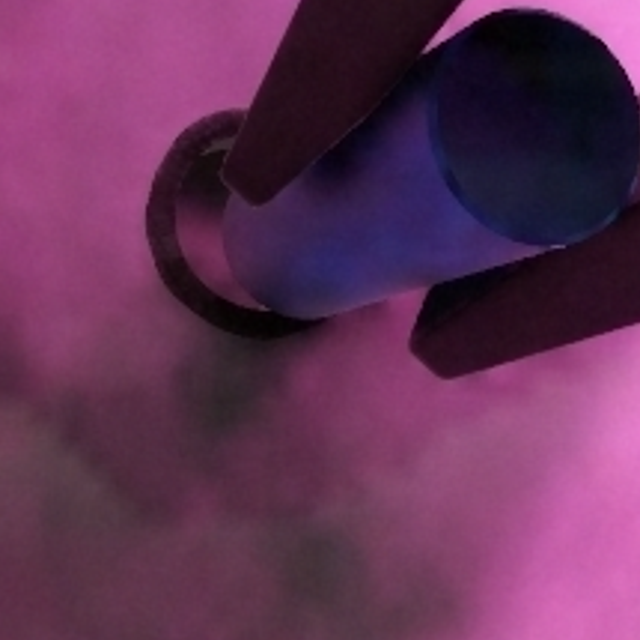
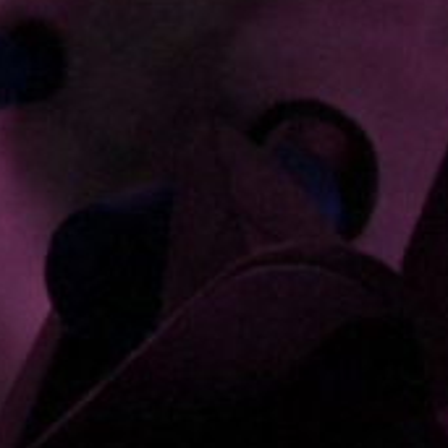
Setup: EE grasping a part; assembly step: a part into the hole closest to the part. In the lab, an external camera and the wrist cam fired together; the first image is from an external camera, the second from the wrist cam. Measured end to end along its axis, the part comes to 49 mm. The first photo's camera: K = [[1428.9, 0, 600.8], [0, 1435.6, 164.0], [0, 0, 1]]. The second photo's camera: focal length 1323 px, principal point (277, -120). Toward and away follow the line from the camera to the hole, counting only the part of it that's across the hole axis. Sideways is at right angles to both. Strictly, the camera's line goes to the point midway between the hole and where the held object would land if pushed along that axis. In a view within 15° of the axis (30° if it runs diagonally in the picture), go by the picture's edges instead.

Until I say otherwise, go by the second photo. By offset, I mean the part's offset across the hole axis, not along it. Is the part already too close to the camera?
No

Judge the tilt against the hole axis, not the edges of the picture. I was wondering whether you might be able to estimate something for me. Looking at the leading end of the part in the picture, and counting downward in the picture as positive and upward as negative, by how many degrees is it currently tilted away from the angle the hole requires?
+1.7°

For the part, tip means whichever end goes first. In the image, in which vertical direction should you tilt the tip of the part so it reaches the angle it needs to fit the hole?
Up

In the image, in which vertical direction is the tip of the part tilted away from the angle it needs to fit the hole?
Down

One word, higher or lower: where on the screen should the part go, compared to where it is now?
higher

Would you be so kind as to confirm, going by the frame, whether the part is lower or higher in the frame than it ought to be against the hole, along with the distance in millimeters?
Lower, 1.7 mm
